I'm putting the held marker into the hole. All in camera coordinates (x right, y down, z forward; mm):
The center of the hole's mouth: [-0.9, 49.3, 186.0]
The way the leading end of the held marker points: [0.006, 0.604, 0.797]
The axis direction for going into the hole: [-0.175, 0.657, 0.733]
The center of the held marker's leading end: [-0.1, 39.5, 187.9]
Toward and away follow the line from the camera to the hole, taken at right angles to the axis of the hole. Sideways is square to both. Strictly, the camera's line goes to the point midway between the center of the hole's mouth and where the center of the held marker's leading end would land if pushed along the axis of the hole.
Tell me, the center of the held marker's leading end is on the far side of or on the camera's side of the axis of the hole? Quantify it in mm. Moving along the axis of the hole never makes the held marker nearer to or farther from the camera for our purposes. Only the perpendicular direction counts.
far side, 8.1 mm

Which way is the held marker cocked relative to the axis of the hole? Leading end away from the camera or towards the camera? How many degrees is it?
away, 8°

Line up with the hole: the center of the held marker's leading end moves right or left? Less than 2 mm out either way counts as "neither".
right

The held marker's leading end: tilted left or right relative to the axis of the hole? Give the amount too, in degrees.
right, 8°
